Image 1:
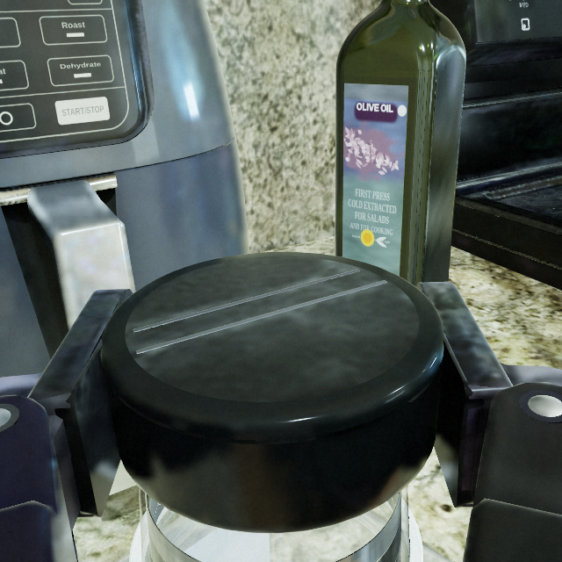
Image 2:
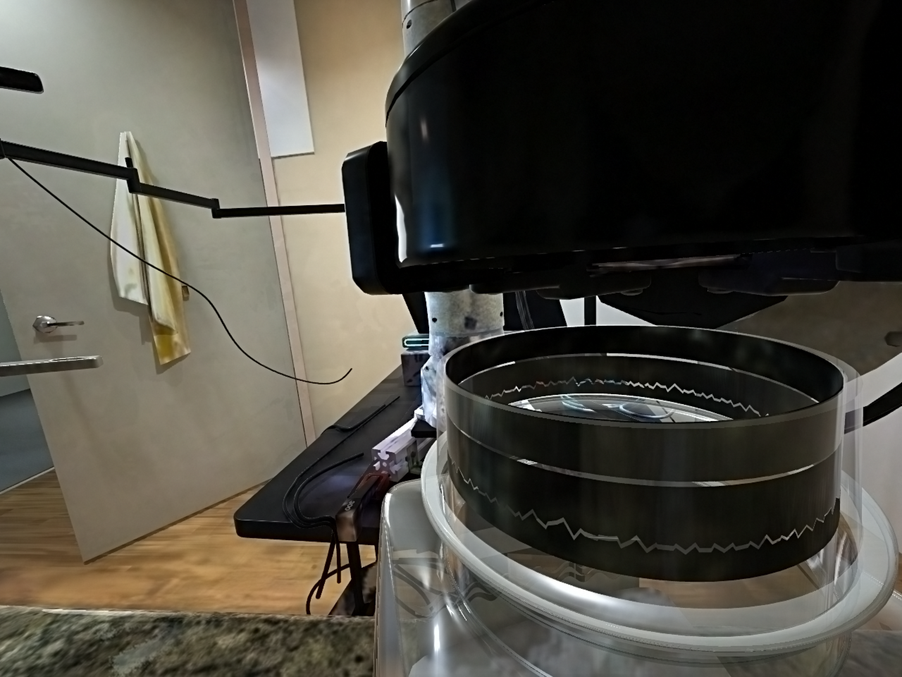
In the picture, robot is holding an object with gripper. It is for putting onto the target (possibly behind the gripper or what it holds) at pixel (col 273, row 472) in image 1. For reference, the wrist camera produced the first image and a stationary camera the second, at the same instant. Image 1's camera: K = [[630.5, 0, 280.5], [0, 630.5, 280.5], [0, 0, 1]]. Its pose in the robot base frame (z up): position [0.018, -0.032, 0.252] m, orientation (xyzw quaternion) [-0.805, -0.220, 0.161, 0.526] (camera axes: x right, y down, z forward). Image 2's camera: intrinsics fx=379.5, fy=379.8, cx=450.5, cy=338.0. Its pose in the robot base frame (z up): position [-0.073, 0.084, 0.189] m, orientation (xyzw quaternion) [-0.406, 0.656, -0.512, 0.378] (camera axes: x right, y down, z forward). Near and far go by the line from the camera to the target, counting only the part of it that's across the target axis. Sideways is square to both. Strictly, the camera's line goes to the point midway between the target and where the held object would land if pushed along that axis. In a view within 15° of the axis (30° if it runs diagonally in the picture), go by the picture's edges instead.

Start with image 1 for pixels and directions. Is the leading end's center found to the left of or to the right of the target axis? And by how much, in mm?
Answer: 1.0 mm right
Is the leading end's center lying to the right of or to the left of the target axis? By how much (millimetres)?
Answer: 1.0 mm right
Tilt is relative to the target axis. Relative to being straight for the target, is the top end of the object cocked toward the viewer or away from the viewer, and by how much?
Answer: Toward the viewer, 3°
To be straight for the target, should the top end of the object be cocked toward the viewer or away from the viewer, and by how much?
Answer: Away from the viewer, 3°
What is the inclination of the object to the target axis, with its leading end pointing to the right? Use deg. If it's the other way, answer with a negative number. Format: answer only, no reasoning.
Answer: 0
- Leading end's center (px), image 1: (276, 411)
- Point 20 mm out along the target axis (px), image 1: (269, 378)
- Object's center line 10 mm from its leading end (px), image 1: (274, 363)
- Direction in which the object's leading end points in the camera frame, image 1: [0.03, 0.90, 0.44]
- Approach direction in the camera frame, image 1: [0.03, 0.92, 0.39]
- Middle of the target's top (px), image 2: (608, 354)
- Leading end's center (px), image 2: (600, 259)
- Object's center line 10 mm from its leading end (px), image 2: (601, 181)
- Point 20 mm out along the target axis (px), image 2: (608, 204)
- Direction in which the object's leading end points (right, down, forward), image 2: [0.05, 0.99, 0.16]
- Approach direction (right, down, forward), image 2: [0.08, 0.98, 0.19]
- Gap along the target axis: 13.1 mm
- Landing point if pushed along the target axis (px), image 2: (601, 354)
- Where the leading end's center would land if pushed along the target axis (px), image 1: (278, 471)
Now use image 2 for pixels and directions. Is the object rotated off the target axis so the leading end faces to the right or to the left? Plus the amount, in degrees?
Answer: 1 deg left
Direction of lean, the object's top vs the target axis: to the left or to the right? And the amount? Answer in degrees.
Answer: 1 deg right
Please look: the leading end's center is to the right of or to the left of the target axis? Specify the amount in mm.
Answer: 1.0 mm left
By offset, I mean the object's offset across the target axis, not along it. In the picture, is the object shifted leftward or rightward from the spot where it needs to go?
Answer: It's shifted leftward.
